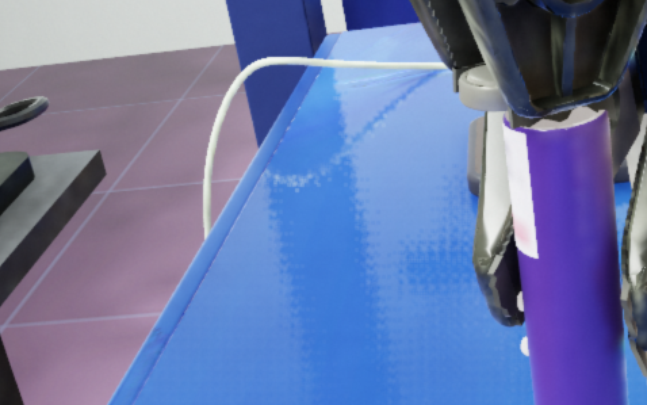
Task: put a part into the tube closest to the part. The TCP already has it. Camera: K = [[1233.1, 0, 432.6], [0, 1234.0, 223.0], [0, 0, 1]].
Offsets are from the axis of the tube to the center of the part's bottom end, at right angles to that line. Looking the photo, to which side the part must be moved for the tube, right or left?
Right

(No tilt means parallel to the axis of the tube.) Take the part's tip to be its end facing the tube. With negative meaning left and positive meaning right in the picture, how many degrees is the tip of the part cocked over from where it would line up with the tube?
-5°

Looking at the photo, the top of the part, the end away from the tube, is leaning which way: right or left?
right
